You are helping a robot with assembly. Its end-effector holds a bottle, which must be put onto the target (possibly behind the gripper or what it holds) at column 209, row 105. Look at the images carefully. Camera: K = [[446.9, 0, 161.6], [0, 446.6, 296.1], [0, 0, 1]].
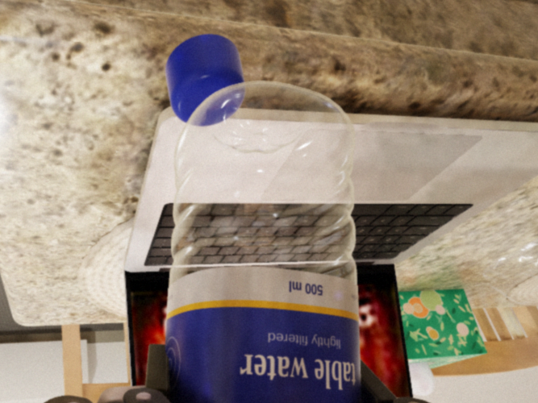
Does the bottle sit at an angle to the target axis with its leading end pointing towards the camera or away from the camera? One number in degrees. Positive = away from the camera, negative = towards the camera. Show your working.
If it were straight, the bottle would be seen about 52° from end-on
It's seen about 58° from end-on
Its rear end leans 58 - 52 = 6° away from the camera, so its leading end points towards the camera
Answer: -6
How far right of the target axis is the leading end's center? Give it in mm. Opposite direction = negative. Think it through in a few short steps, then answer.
Leading end at (259, 123), target at (209, 105)
Gap along the axis ≈ 14.3 mm
Pushed straight on, it lands at (252, 94)
Its miss has a component of 45.0 px right
Scale that way ≈ 2.58 px/mm
Offset = 45.0 / 2.58 = 17.4 mm
Answer: +17.4
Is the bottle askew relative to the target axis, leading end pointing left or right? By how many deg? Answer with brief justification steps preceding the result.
Leading end at (259, 123)
50 mm back along its center line: (257, 247)
If it were straight, that would be at (285, 239)
The difference has a component of 28.5 px left
At about 2.9 px/mm, that's 28.5 / 2.9 = 9.8 mm
Its rear end leans asin(9.8 / 50) = 11° that way, so its leading end points right
Answer: 11° right
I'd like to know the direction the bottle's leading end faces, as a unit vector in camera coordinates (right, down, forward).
[0.06, -0.98, 0.20]
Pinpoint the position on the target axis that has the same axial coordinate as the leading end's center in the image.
(214, 134)
